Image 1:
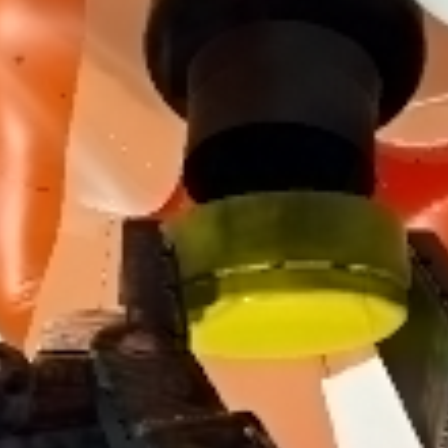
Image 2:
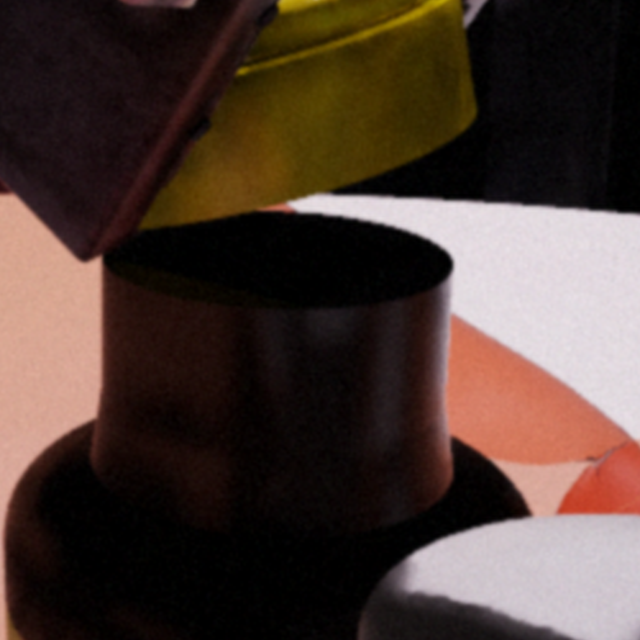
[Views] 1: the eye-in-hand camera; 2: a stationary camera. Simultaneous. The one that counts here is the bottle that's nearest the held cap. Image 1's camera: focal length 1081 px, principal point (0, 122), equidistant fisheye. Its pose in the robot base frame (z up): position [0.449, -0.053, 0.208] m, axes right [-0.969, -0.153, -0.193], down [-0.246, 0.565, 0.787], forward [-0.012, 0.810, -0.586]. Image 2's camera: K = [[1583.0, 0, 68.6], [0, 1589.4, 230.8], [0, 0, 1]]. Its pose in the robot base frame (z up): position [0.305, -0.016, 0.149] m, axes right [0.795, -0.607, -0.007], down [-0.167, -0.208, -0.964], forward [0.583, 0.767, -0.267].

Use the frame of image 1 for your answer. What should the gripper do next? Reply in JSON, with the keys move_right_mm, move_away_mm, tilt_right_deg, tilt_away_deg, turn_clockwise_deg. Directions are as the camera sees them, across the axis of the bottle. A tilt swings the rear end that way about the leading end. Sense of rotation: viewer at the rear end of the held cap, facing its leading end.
{"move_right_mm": -0.5, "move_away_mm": -2.4, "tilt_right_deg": -6, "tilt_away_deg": -13, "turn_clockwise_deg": 0}
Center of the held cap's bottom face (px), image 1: (279, 237)
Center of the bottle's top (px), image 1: (279, 182)
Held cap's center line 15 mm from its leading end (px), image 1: (283, 331)
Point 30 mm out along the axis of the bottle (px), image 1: (268, 352)
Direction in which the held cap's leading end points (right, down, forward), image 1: [0.05, -0.90, 0.43]
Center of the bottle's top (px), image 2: (274, 254)
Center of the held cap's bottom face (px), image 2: (250, 156)
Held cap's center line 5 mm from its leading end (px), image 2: (237, 101)
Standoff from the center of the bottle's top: 8.9 mm
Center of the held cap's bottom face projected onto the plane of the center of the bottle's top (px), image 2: (248, 252)
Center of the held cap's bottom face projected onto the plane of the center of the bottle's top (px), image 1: (282, 190)
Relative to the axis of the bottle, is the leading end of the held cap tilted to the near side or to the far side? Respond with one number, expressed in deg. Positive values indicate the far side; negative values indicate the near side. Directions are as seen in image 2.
-0.2
